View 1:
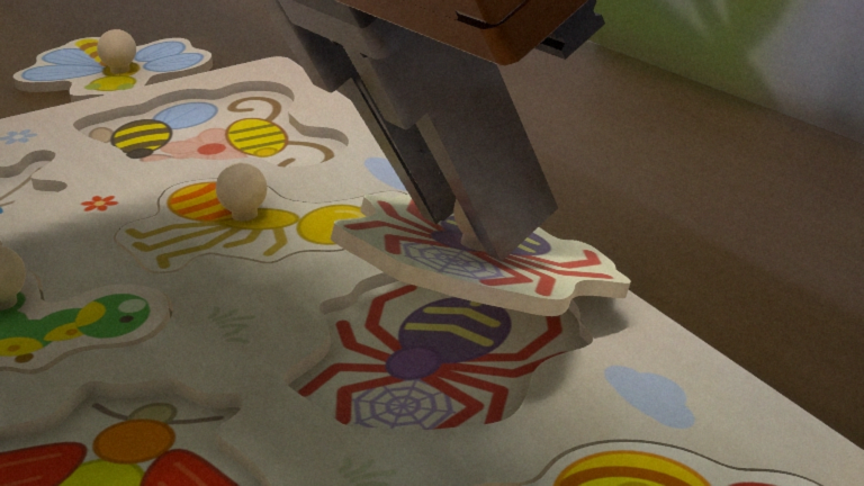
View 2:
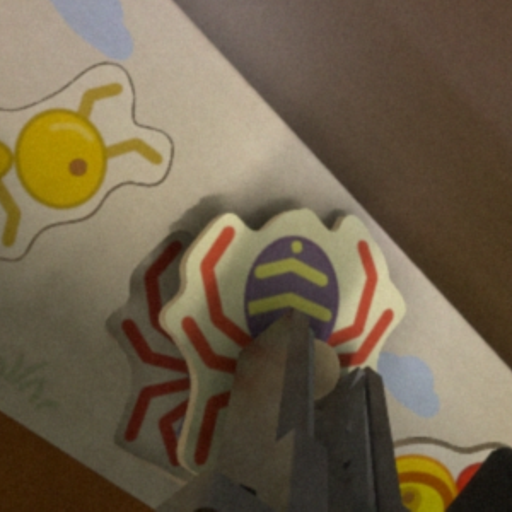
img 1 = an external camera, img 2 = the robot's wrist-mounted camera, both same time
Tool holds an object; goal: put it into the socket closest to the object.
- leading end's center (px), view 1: [480, 259]
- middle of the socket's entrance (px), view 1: [440, 340]
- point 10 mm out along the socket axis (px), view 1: [438, 298]
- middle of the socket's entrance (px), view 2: [235, 354]
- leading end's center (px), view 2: [287, 347]
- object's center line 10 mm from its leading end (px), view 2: [310, 348]
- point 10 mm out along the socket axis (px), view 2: [246, 370]
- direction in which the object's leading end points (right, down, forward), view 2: [-0.54, 0.12, 0.83]
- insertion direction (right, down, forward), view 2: [-0.34, -0.17, 0.93]
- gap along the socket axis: 16.1 mm
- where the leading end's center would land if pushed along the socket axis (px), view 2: [267, 323]
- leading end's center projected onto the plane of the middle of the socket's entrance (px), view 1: [482, 326]
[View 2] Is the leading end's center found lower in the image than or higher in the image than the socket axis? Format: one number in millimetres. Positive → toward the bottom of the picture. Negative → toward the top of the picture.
-6.8
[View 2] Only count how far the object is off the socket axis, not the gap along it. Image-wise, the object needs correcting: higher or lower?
Lower
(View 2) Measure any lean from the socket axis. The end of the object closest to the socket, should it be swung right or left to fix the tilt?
It should be swung right.
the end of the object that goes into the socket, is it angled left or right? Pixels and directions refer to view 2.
left
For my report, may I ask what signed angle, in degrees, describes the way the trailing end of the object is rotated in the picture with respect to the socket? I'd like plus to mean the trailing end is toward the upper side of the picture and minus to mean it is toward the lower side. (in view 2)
+16°
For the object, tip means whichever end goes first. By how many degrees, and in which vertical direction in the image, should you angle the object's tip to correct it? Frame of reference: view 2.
16° up
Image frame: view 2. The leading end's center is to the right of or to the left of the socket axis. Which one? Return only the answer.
right
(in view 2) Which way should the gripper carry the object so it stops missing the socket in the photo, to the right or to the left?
It should carry it to the left.
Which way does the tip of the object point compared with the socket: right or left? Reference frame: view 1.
Left
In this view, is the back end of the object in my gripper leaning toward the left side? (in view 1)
No
